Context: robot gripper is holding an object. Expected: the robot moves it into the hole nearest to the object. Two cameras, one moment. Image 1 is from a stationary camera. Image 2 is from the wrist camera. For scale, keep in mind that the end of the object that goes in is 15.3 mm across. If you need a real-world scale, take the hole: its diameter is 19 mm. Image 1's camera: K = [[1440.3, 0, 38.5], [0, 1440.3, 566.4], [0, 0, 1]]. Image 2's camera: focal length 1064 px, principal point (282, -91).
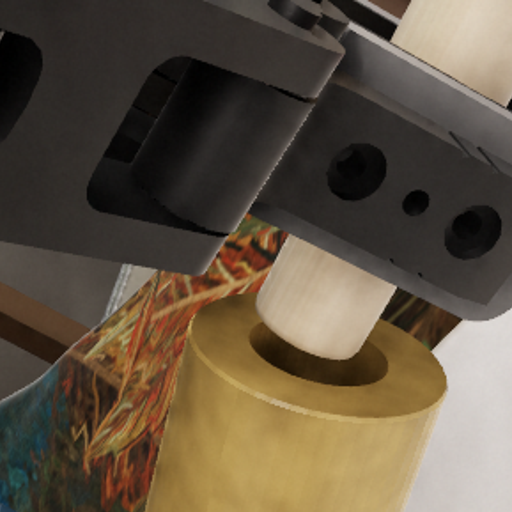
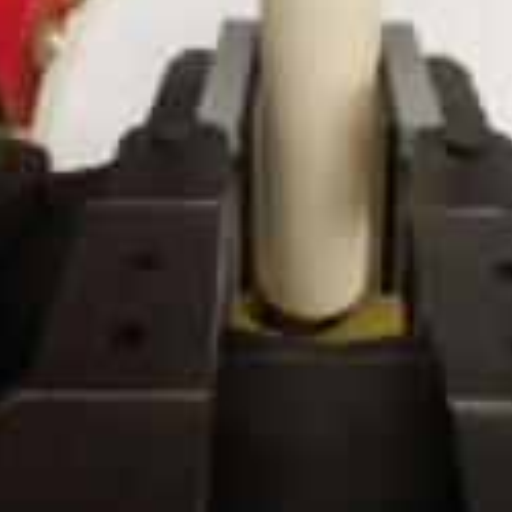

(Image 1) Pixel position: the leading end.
(302, 331)
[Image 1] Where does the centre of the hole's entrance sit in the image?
(318, 350)
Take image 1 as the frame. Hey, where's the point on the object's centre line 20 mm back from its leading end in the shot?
(379, 195)
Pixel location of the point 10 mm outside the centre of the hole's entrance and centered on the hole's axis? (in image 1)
(339, 282)
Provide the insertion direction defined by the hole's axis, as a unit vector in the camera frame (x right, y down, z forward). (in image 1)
[-0.15, 0.80, 0.58]
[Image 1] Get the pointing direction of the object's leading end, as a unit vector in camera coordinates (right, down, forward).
[-0.37, 0.75, 0.54]
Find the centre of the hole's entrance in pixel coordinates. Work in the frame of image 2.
(298, 279)
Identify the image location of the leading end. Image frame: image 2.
(311, 285)
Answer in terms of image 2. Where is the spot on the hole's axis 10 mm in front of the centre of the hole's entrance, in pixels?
(298, 234)
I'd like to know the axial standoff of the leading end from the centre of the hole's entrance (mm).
3.5
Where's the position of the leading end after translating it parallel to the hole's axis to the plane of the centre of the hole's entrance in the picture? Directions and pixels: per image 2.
(311, 300)
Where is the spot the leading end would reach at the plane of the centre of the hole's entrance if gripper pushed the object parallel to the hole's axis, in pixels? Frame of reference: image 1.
(296, 355)
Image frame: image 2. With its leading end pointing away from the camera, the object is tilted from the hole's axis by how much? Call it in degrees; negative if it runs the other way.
-13
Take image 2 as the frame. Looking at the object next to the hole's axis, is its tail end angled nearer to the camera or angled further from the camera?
Further
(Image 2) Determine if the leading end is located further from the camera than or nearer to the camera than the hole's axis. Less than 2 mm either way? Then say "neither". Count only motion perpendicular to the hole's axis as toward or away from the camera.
Nearer
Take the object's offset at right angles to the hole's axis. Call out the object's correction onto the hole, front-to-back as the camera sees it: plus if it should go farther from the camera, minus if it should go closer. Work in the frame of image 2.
+3.6 mm
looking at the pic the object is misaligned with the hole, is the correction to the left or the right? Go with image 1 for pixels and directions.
to the right
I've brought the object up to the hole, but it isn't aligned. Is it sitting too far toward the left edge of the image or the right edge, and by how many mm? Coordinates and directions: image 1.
The left edge, 2.7 mm
